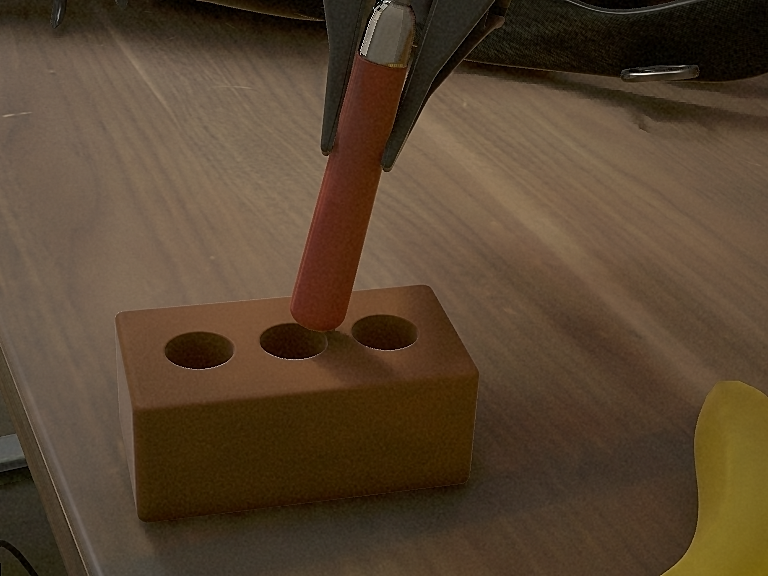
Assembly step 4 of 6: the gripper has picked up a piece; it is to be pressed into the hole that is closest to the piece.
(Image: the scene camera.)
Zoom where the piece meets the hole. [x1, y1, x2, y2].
[170, 50, 500, 380]
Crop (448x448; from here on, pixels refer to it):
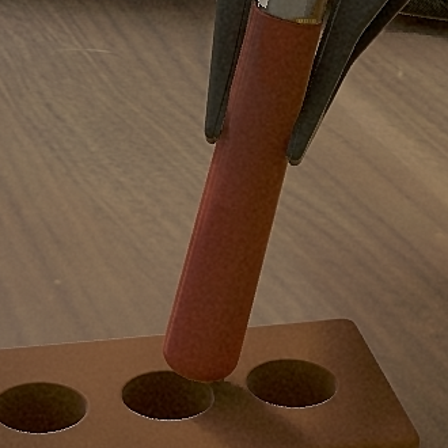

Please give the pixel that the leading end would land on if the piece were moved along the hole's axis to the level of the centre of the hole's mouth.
(194, 385)

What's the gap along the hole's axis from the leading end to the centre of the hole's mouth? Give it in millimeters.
3 mm

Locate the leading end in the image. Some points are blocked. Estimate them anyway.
(195, 372)

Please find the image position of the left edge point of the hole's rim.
(121, 393)

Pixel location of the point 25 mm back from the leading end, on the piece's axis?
(220, 275)

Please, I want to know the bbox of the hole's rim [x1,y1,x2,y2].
[122, 371, 213, 420]

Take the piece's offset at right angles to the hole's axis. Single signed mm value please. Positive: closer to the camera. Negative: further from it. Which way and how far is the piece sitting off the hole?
-4

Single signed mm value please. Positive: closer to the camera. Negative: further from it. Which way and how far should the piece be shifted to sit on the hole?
4

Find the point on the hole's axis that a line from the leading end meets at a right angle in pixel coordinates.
(168, 381)

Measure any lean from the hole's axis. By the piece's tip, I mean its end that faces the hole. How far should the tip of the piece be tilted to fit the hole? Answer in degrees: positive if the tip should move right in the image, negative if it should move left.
+10°

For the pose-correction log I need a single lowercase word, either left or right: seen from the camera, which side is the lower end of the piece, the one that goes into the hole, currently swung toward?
left

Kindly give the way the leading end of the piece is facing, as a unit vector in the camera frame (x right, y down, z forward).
[-0.24, 0.83, 0.50]

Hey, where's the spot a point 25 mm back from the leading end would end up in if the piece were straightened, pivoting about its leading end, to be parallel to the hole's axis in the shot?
(200, 272)
